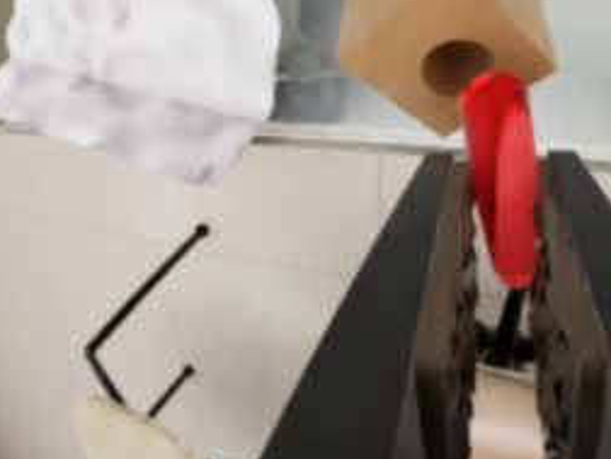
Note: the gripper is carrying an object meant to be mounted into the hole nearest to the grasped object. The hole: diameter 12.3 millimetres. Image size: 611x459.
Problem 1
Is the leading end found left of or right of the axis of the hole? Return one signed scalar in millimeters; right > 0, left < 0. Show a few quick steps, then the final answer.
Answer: Leading end at (494, 99), hole at (459, 70)
Gap along the axis ≈ 5.3 mm
Pushed straight in, it lands at (491, 77)
Its miss has a component of 31.5 px right
Scale that way ≈ 6.17 px/mm
Offset = 31.5 / 6.17 = 5.1 mm
=> 5.1
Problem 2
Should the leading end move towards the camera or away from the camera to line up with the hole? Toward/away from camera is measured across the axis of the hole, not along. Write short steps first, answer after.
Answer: Leading end at (494, 99), hole at (459, 70)
Gap along the axis ≈ 5.3 mm
Pushed straight in, it lands at (491, 77)
Its miss has a component of 9.8 px away from the camera
Scale that way ≈ 4.58 px/mm
Offset = 9.8 / 4.58 = 2.1 mm
=> Towards
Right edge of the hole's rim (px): (497, 66)
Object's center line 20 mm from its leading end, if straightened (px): (506, 203)
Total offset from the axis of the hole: 5.5 mm
